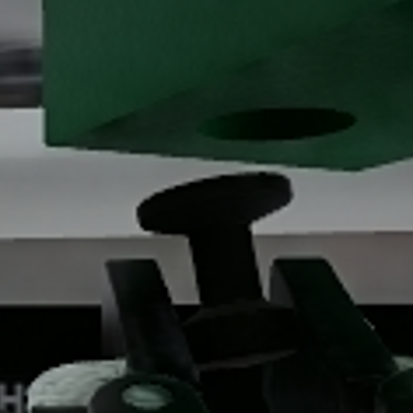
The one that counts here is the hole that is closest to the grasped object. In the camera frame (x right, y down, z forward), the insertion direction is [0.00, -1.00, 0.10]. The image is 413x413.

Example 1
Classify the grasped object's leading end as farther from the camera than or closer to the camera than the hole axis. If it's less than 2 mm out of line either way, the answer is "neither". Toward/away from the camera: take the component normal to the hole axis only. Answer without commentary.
Closer

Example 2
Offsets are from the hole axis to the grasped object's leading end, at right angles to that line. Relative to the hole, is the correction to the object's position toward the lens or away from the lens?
Away from the lens

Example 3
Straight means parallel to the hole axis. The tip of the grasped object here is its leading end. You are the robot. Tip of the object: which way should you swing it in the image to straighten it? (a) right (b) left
a

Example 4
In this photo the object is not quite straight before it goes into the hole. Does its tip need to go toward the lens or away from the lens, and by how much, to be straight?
Toward the lens, 2°

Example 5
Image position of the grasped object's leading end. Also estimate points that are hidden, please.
(211, 191)

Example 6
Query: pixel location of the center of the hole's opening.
(275, 125)

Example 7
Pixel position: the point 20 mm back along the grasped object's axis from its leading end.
(240, 343)

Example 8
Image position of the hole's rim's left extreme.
(195, 129)

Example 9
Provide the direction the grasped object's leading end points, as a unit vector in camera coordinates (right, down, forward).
[-0.14, -0.97, 0.17]

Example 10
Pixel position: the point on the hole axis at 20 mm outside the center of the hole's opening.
(279, 275)

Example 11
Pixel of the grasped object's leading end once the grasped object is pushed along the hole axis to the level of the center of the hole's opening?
(209, 121)
